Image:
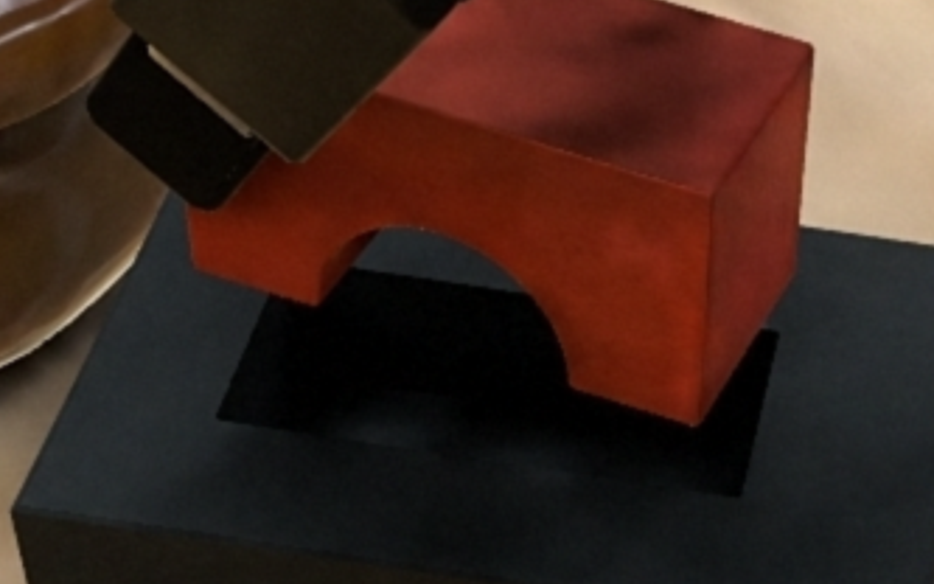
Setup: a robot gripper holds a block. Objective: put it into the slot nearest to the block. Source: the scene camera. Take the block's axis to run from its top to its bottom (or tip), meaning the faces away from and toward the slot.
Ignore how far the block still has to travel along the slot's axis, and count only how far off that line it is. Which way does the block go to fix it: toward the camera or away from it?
Away from the camera, 2.8 mm.
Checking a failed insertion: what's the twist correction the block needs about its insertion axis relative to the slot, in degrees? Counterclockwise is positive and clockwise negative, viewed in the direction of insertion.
12°
